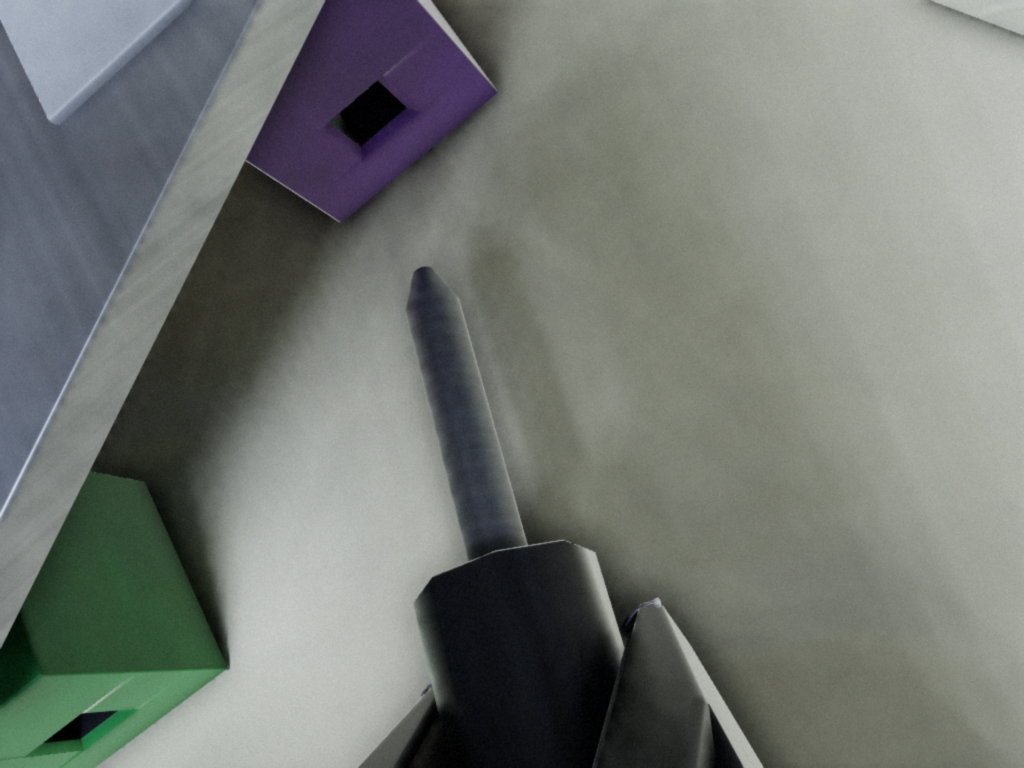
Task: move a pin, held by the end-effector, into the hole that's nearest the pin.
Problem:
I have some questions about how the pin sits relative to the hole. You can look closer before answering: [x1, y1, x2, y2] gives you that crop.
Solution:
[90, 0, 660, 570]
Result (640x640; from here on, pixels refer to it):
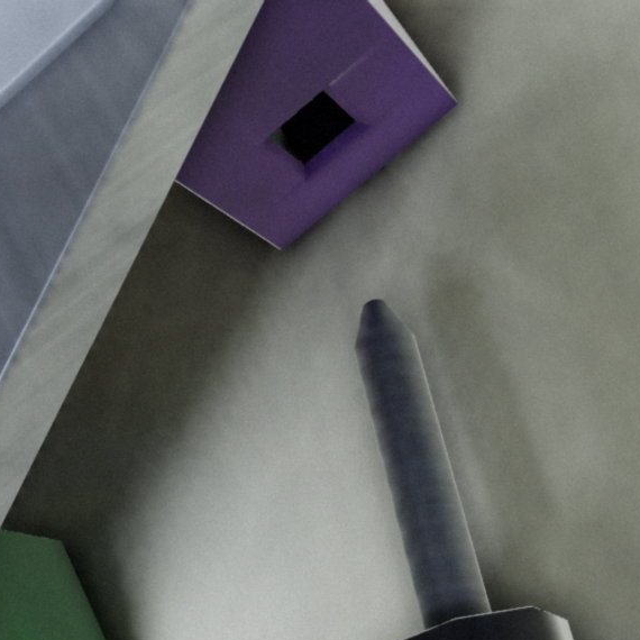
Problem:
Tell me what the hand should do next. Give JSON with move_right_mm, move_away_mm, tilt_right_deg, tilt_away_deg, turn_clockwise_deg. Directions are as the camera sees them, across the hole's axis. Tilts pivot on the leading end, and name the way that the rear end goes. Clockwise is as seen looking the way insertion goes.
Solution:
{"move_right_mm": 3.5, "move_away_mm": 0.4, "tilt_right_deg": 14, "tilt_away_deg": 2, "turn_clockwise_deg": 0}
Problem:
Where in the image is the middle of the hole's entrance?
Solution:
x=315, y=132
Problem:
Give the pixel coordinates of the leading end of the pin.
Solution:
x=373, y=303
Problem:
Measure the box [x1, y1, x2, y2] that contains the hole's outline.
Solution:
[269, 93, 359, 169]
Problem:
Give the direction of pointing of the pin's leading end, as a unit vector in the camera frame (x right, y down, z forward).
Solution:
[-0.26, -0.88, 0.41]
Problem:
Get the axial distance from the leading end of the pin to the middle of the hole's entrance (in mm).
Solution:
18 mm
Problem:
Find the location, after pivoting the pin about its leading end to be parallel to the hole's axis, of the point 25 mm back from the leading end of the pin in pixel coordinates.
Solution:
x=529, y=554
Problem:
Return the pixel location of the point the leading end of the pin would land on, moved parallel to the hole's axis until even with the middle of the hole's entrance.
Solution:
x=279, y=151
